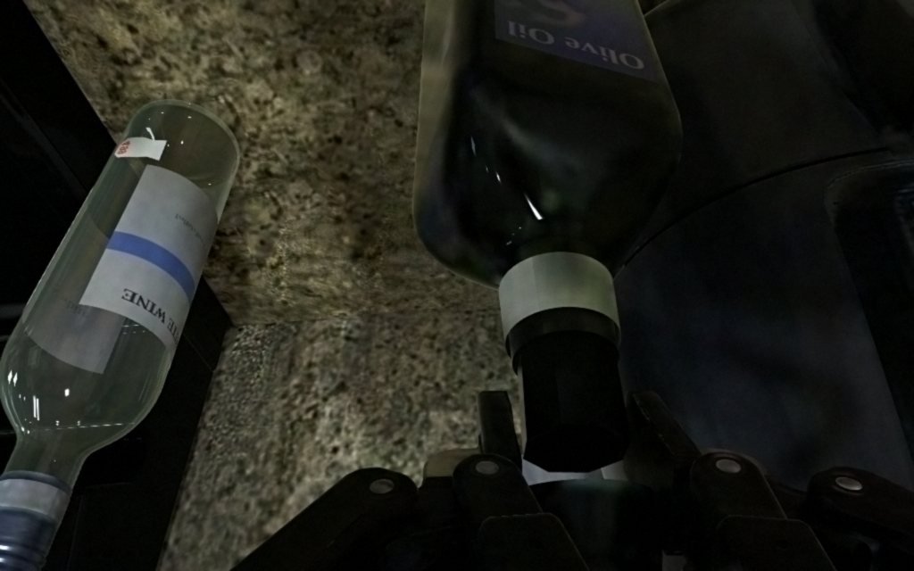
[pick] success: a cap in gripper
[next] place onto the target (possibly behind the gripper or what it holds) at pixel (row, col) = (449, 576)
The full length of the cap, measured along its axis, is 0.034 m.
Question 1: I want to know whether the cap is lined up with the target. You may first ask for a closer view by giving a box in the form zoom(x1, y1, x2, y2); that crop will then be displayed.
zoom(440, 311, 700, 571)
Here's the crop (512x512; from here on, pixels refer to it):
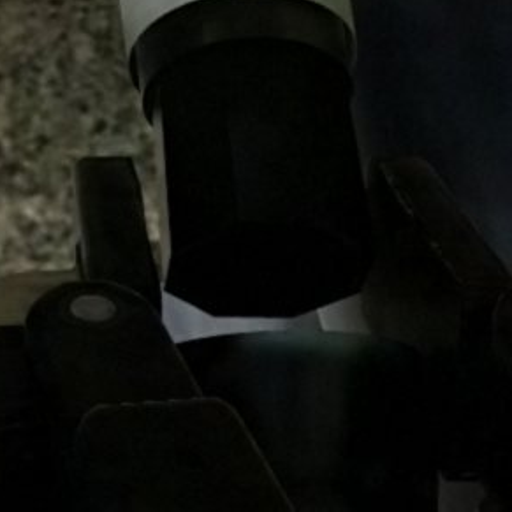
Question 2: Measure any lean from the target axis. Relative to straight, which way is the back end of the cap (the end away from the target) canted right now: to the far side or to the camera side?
Far side
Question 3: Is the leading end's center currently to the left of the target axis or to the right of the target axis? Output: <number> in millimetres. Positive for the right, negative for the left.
0
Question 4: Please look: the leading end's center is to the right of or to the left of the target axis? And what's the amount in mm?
0 mm
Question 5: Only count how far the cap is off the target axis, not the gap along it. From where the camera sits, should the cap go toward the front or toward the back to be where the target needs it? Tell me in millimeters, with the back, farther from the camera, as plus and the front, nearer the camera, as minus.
+5 mm
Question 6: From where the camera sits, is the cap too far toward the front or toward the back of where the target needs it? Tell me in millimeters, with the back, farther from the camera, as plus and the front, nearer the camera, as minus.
-5 mm
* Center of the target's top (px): (268, 272)
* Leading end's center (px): (276, 364)
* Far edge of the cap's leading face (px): (280, 393)
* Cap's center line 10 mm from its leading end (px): (284, 460)
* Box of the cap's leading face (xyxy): [135, 329, 420, 393]
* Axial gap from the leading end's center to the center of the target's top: 13 mm
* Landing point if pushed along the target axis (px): (262, 254)
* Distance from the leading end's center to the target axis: 5 mm
